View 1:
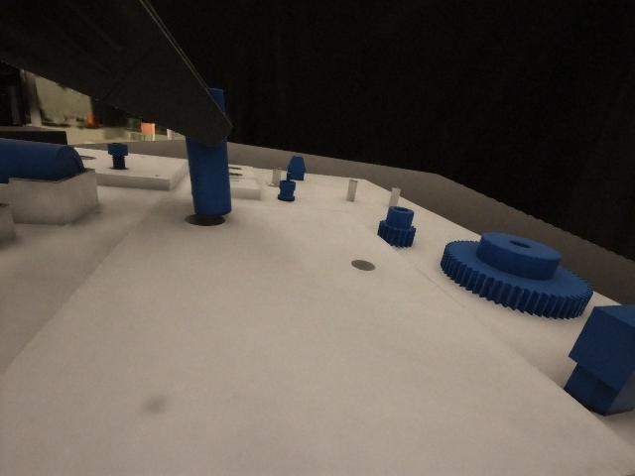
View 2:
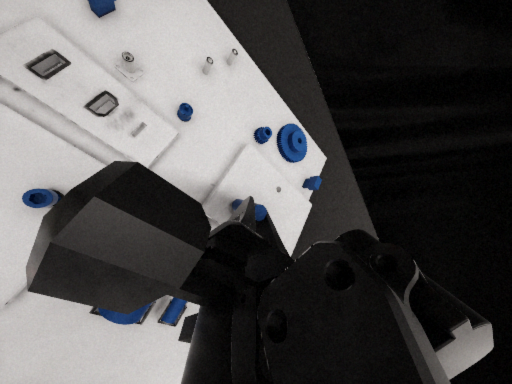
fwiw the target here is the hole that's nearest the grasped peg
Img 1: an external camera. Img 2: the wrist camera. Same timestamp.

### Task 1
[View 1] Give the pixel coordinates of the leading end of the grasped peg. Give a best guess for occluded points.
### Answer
(213, 211)

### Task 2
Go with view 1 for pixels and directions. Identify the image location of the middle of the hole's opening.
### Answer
(205, 219)

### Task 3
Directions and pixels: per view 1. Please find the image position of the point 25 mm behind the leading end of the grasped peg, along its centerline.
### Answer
(207, 154)

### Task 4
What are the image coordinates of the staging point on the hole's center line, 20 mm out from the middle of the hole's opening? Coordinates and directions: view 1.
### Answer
(205, 174)

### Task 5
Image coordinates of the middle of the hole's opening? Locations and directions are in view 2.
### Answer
(235, 207)

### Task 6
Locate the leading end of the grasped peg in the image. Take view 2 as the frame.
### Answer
(237, 205)

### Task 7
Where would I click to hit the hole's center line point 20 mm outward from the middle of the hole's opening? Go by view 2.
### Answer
(243, 208)

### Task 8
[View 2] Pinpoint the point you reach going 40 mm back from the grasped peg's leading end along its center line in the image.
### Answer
(254, 211)

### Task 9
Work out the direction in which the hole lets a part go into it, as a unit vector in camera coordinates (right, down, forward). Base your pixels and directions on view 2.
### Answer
[-0.54, 0.03, 0.84]

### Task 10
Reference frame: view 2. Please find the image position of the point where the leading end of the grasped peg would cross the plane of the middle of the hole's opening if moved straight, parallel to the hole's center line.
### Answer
(236, 205)

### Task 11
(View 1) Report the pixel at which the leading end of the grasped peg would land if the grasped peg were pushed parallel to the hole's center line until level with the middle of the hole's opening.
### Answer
(213, 219)

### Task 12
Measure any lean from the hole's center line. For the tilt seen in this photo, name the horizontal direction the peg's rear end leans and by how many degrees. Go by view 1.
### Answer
Left, 6°

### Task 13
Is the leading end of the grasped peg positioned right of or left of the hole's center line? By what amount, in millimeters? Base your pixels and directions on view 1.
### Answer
Right, 3.4 mm

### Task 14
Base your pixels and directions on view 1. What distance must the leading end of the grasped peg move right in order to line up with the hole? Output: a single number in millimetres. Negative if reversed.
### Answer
-3.4

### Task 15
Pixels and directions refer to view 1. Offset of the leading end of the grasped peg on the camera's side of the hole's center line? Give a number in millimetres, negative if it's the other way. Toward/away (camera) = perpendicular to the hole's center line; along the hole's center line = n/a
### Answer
-0.5

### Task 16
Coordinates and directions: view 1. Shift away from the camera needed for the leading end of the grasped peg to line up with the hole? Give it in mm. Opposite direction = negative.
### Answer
-0.5

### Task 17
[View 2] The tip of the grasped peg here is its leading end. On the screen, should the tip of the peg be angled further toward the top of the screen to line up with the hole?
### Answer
No

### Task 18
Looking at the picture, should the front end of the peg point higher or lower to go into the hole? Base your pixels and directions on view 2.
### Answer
lower

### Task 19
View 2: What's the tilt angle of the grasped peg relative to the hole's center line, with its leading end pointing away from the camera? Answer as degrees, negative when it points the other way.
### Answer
1
